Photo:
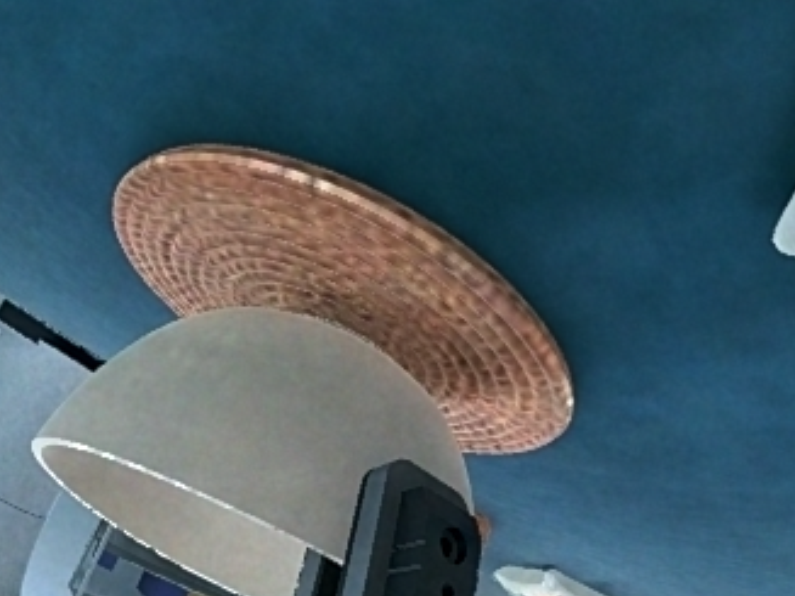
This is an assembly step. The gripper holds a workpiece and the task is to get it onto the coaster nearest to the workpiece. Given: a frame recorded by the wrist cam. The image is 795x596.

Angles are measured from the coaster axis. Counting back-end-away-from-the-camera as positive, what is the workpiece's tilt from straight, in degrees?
-12 degrees
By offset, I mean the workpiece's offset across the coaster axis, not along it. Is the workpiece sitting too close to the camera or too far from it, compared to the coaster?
Too close
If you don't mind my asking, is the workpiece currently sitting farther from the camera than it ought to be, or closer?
closer
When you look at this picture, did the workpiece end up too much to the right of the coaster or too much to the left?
right
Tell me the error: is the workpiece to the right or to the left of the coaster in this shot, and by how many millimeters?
To the right, 6 millimeters
